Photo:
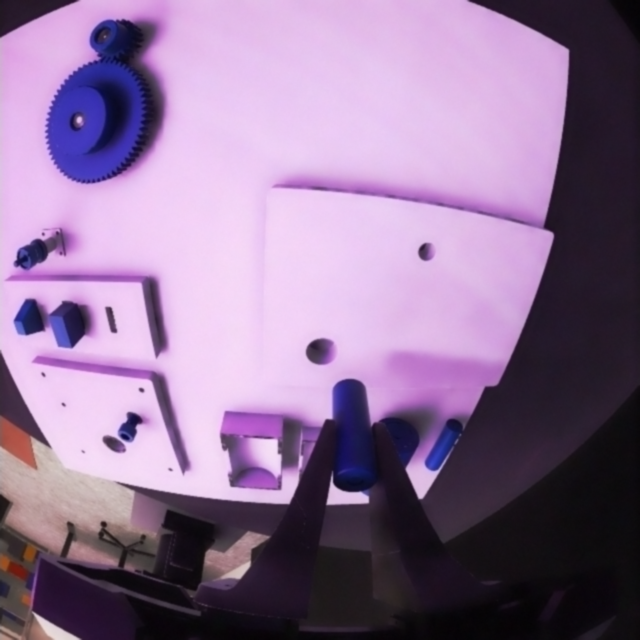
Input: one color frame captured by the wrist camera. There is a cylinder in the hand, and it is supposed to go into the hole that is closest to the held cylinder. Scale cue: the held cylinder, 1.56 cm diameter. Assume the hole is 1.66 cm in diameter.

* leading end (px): (349, 391)
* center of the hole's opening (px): (322, 352)
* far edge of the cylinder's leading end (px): (350, 403)
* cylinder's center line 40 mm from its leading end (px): (354, 461)
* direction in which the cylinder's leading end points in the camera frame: [0.02, -0.47, 0.88]
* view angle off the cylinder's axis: 41°
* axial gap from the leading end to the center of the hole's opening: 29 mm
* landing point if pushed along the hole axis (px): (342, 354)
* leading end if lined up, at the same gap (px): (325, 389)
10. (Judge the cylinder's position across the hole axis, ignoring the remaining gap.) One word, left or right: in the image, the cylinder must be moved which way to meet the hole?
left
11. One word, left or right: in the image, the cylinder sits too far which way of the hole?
right
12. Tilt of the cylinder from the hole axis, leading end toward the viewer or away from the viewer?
away
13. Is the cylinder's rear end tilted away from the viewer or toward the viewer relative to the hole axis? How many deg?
toward, 2°
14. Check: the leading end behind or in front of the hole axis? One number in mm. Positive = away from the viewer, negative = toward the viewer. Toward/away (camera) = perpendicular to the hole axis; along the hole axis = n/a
+3
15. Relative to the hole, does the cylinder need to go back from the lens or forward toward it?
Forward toward the lens, 3 mm.
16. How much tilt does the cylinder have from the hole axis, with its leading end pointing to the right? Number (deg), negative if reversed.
+4
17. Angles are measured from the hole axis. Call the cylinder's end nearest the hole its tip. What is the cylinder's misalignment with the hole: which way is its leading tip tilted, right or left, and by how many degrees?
Right, 4 degrees
